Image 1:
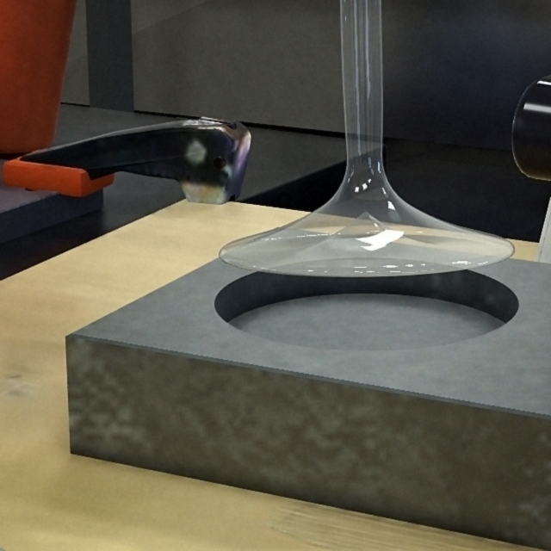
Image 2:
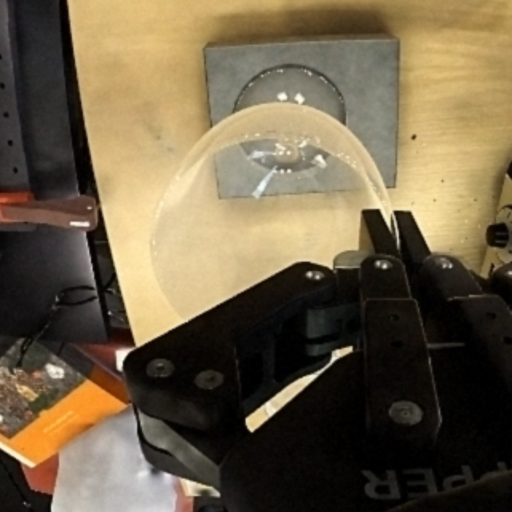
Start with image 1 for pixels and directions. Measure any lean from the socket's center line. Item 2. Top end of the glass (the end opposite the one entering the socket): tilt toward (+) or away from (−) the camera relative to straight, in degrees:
-8°

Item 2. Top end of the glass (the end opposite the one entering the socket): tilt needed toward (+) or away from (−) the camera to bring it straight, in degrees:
8°

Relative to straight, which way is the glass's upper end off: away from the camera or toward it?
Its upper end is off away from the camera.
